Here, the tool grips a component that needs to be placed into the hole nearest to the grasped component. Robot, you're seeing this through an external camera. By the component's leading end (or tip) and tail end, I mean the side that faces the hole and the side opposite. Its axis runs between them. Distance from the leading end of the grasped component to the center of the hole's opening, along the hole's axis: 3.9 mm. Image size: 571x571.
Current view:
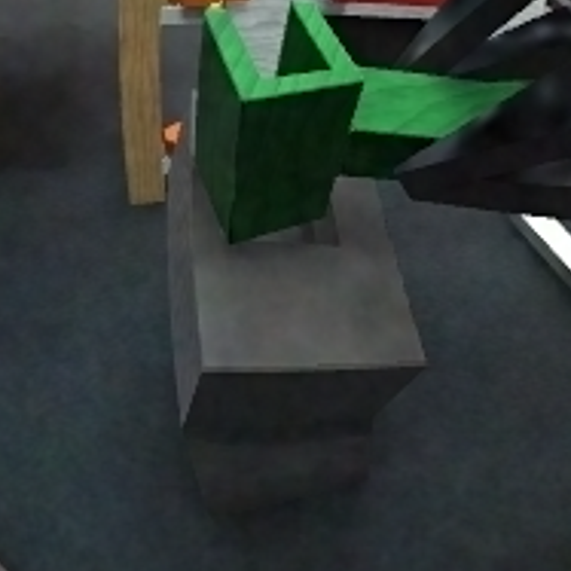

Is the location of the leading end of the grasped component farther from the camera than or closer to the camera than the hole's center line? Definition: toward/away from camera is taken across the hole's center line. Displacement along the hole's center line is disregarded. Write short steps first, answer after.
Leading end at (255, 183), hole at (274, 183)
Gap along the axis ≈ 3.9 mm
Pushed straight in, it lands at (250, 193)
Its miss has a component of 20.0 px closer to the camera
Scale that way ≈ 3.12 px/mm
Offset = 20.0 / 3.12 = 6.4 mm
=> closer

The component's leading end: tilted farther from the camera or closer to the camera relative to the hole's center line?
farther

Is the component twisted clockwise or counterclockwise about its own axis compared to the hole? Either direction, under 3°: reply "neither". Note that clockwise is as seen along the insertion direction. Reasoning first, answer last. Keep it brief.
Across its leading end, its midline runs from (207, 195) to (300, 172)
Matched to the hole, that would run from (205, 183) to (304, 182)
So it's rolled about 16° counterclockwise
=> counterclockwise

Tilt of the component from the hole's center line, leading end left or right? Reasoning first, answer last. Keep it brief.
Leading end at (255, 183)
30 mm back along its center line: (270, 81)
If it were straight, that would be at (298, 84)
The difference has a component of 26.6 px left
At about 5.05 px/mm, that's 26.6 / 5.05 = 5.3 mm
Its tail end leans asin(5.3 / 30) = 10° that way, so its leading end points right
=> right

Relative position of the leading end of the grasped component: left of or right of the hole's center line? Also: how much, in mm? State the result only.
4.3 mm left

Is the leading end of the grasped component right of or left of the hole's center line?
left

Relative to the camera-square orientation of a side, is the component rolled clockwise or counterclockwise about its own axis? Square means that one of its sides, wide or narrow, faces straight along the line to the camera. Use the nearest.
counterclockwise
